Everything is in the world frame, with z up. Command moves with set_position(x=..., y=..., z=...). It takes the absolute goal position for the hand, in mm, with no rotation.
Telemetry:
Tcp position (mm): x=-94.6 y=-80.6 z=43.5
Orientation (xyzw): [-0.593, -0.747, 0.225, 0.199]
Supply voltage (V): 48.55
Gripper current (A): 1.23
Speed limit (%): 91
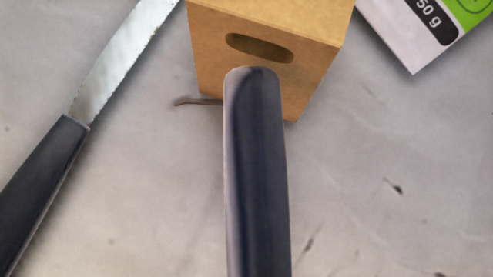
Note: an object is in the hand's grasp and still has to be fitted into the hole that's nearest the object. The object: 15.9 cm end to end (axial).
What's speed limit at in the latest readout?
91%
